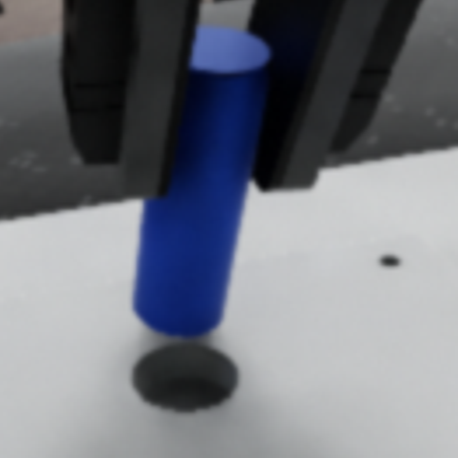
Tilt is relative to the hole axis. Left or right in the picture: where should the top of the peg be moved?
Left

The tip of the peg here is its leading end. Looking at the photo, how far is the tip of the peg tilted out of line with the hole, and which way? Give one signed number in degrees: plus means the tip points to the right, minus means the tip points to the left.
-9°

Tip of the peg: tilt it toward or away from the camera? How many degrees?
Toward, 8°

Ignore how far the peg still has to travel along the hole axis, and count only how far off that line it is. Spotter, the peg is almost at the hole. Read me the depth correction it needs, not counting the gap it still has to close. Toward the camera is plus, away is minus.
+11.4 mm

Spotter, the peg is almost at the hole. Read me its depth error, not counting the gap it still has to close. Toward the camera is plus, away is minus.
-11.4 mm
